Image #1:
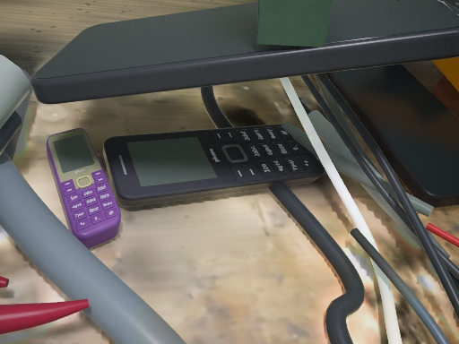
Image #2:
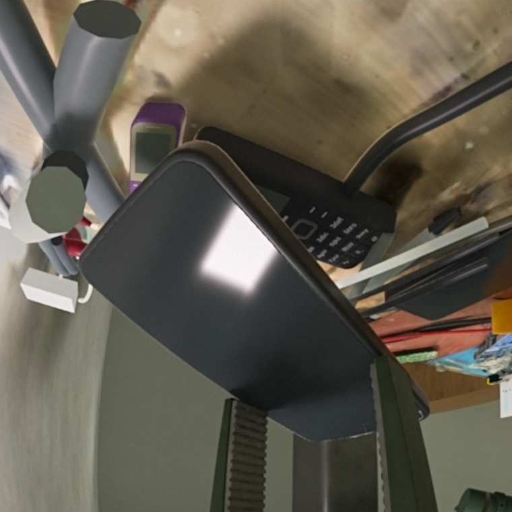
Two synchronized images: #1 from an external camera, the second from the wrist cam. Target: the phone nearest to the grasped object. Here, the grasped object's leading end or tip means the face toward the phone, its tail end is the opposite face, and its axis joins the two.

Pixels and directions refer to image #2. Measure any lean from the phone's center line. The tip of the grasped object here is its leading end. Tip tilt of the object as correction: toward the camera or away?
As correction, the tip should be tilted 19.1° toward the camera.
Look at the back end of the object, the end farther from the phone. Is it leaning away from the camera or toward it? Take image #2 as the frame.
Toward it
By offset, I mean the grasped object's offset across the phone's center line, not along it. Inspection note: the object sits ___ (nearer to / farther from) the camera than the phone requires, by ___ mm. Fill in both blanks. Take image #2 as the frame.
Farther from, 3.2 mm
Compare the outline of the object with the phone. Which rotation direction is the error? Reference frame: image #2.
Clockwise
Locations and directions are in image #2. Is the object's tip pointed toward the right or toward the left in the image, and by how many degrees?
Toward the right, 6.5°
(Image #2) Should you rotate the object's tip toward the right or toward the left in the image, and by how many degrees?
Toward the left, 6.5°
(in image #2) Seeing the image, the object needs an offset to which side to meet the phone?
The left
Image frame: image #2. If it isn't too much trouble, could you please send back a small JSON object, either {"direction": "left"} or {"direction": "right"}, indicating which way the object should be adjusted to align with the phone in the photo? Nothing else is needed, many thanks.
{"direction": "left"}
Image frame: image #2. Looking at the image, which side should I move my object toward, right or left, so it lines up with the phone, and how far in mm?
Left, 2.1 mm
